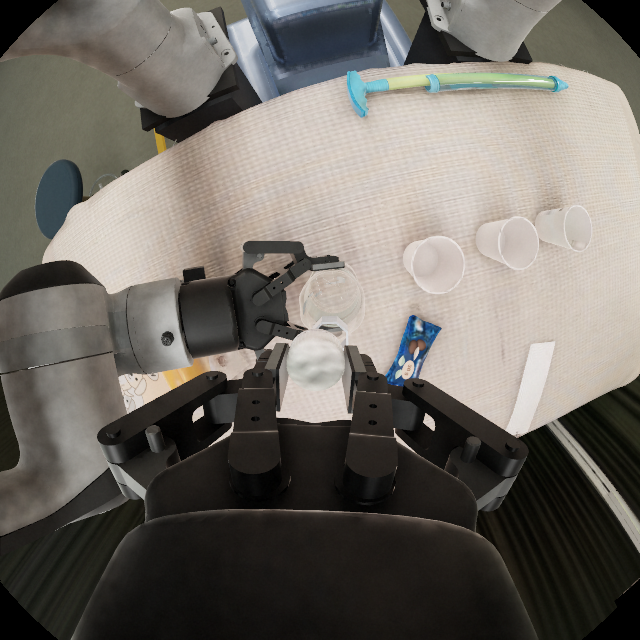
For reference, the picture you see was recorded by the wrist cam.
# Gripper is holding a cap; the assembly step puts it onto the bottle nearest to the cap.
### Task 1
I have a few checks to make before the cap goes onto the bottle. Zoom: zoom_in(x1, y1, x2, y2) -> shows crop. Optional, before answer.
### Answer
zoom_in(250, 280, 370, 400)
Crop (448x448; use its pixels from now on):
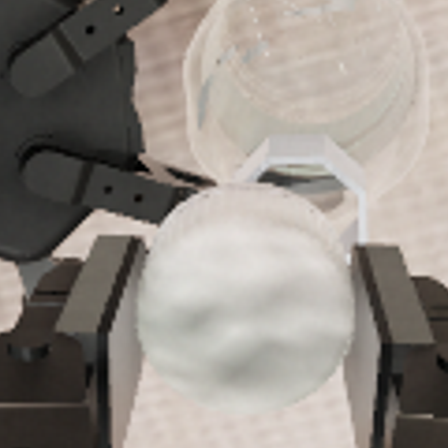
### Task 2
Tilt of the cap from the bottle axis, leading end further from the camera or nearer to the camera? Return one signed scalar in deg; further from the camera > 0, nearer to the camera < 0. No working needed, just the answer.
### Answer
2
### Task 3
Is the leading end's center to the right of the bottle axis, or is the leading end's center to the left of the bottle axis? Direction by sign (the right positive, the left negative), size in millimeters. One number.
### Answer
-7
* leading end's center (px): [246, 277]
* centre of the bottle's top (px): [298, 221]
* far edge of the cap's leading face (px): [235, 366]
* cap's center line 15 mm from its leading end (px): [245, 317]
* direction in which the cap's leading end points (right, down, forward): [0.00, -0.27, 0.96]
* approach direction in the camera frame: [0.06, -0.30, 0.95]
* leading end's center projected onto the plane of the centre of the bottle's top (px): [257, 218]
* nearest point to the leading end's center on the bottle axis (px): [293, 281]
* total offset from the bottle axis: 7 mm
